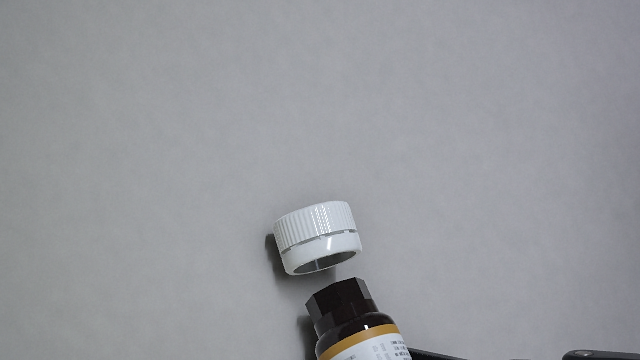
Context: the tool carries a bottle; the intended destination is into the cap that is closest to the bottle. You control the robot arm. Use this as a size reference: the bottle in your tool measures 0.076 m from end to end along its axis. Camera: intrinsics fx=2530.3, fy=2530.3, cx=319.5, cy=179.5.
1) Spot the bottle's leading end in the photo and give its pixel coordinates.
(334, 291)
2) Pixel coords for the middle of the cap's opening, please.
(324, 262)
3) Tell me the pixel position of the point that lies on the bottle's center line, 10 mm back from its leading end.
(348, 323)
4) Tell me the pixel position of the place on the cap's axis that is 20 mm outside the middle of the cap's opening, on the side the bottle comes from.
(345, 329)
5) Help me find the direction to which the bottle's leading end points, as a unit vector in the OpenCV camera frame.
[-0.39, -0.87, 0.31]
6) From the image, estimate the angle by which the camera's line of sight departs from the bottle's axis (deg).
74.6
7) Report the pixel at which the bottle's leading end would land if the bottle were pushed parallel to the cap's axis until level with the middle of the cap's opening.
(325, 262)
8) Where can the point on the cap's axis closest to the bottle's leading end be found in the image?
(333, 292)
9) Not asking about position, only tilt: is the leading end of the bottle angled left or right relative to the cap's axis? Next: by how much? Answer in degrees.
6.6° left
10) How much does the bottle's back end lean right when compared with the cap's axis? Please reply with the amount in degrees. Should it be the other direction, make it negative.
6.6
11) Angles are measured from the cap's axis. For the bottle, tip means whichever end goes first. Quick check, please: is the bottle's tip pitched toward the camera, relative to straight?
No
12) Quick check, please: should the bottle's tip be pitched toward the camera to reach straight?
Yes
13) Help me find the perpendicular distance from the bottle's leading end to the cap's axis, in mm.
0.3
